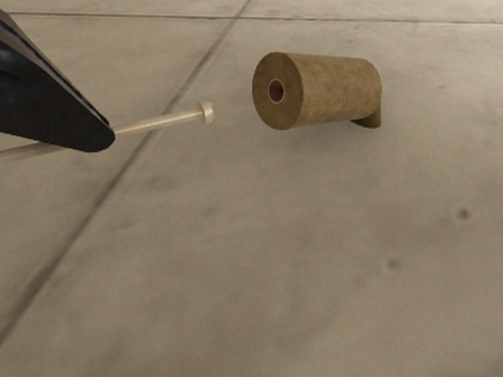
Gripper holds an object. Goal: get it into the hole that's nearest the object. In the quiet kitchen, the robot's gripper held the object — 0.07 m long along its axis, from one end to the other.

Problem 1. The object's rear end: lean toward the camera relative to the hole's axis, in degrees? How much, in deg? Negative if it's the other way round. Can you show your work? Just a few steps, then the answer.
If it were straight, the object would be seen about 61° from end-on
It's seen about 74° from end-on
Its rear end leans 74 - 61 = 13° away from the camera, so its leading end points toward the camera
Final answer: -13

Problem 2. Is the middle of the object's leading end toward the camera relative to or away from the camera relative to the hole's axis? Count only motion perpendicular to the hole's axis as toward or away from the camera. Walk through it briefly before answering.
Leading end at [211, 110], hole at [276, 91]
Gap along the axis ≈ 22.9 mm
Pushed straight in, it lands at [266, 106]
Its miss has a component of 10.3 px away from the camera
Scale that way ≈ 1.61 px/mm
Offset = 10.3 / 1.61 = 6.4 mm
Final answer: Away

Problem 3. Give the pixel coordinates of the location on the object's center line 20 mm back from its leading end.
[144, 125]

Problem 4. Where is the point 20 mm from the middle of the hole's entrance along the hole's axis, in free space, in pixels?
[228, 93]

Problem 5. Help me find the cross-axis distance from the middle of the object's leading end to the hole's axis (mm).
8.6 mm
